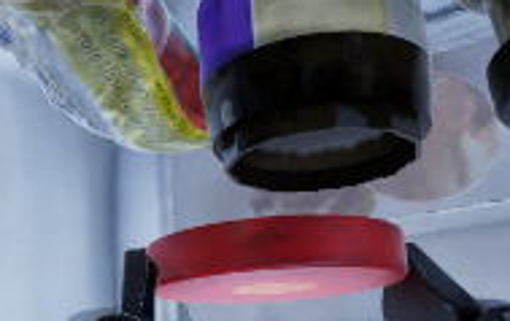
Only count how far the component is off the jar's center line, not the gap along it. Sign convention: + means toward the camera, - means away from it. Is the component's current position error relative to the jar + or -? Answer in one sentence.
The error is +.
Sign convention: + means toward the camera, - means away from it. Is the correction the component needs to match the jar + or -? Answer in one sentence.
The correction is -.
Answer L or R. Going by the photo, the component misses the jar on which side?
L
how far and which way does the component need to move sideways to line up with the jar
15.8 mm right
